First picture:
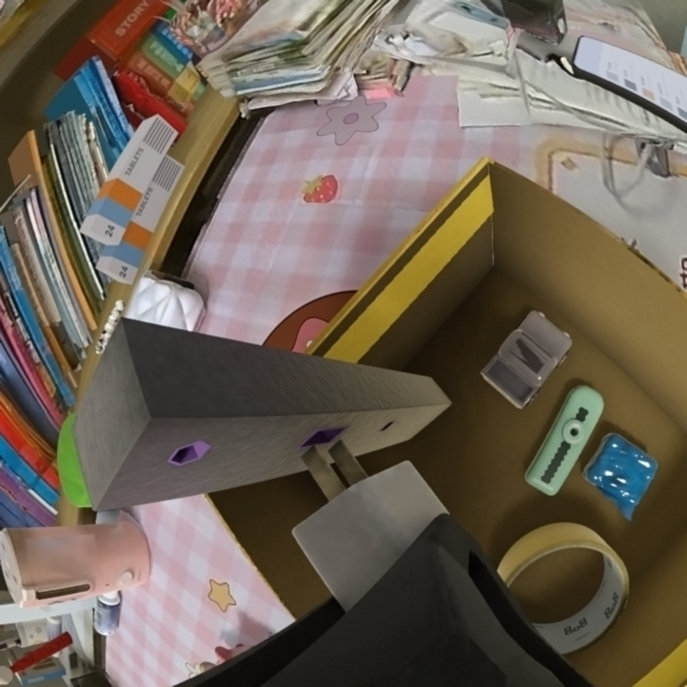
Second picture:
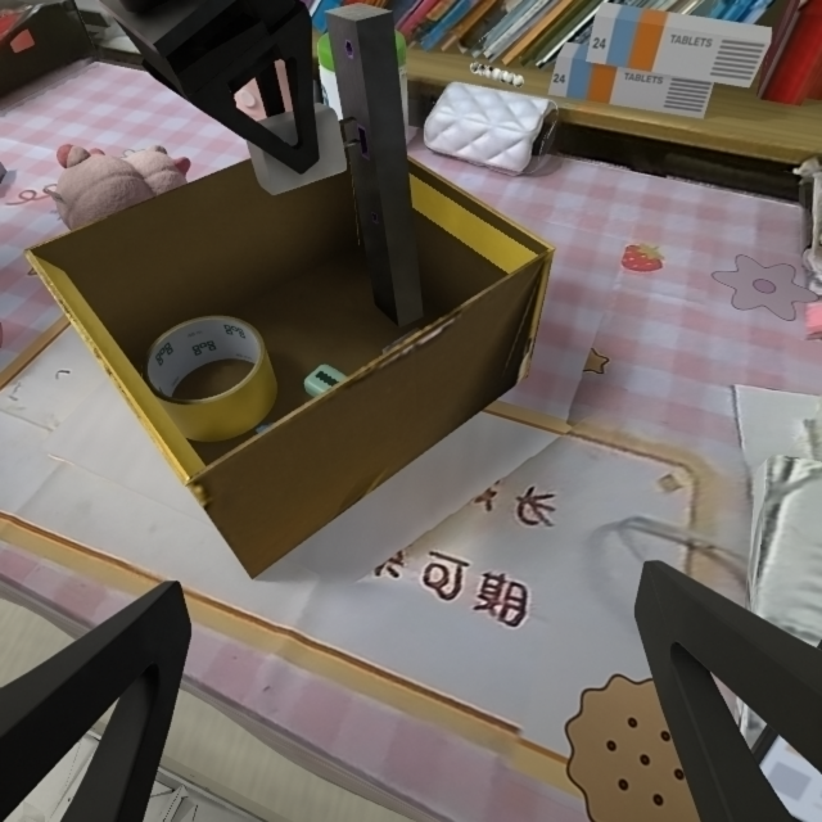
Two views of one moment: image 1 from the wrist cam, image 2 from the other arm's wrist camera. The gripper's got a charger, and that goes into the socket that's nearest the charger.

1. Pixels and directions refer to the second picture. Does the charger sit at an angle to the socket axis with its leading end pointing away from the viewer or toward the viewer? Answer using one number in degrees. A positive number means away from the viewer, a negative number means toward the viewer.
1
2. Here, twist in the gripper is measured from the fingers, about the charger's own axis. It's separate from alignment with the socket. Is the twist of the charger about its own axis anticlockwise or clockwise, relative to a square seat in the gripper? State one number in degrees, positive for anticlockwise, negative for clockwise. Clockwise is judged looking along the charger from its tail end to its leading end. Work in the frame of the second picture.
6
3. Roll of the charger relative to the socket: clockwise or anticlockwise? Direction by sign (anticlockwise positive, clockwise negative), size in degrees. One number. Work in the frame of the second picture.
3
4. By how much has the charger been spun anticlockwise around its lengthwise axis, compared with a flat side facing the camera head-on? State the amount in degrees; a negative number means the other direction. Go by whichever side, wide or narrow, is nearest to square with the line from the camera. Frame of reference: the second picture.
-18
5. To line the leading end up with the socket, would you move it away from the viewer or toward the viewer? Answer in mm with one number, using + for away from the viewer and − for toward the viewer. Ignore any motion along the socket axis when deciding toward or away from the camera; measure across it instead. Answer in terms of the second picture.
6.7
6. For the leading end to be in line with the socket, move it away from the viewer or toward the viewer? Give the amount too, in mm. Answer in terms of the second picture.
6.7 mm away
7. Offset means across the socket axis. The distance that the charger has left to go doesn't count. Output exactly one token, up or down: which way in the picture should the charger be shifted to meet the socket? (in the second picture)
down
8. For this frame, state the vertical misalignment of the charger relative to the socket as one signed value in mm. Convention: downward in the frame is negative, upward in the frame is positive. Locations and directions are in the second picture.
+7.9 mm
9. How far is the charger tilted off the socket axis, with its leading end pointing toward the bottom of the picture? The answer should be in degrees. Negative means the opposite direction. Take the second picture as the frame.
0
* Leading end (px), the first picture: (321, 447)
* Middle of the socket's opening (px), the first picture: (323, 437)
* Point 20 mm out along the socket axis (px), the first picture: (359, 490)
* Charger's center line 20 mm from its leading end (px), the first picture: (362, 506)
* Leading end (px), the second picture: (356, 129)
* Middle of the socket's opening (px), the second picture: (363, 142)
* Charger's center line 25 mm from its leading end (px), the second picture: (319, 141)
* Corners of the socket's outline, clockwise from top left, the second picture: (358, 126), (364, 130), (368, 157), (362, 153)
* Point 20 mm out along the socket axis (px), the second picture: (334, 152)
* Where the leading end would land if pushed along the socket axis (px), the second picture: (363, 127)
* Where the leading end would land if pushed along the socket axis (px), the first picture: (312, 433)
